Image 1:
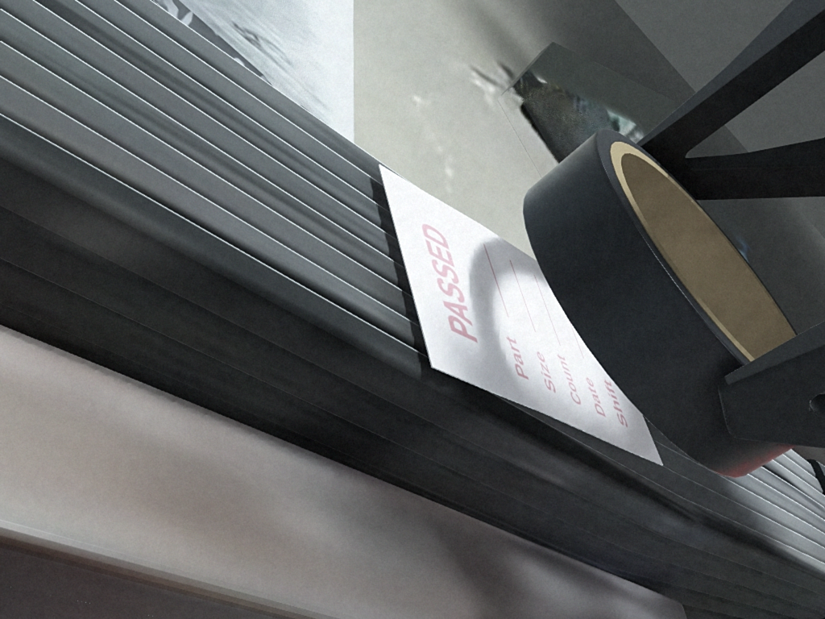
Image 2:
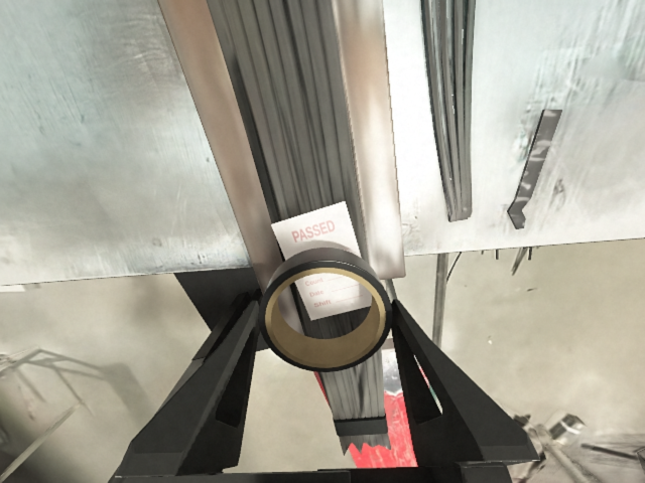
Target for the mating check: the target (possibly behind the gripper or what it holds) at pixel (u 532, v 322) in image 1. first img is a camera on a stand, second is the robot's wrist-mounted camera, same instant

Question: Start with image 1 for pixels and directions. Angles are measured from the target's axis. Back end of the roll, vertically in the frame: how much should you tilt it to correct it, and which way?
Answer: 3°, down
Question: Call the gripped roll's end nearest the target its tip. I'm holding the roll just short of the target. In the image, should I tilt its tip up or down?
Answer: Up
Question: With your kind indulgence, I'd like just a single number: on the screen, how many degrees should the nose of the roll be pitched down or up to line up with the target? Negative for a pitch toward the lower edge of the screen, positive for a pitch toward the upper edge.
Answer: +3°
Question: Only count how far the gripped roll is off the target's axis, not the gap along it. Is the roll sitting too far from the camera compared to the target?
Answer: Yes
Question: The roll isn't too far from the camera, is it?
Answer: Yes, it is.
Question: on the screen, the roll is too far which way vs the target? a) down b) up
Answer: a
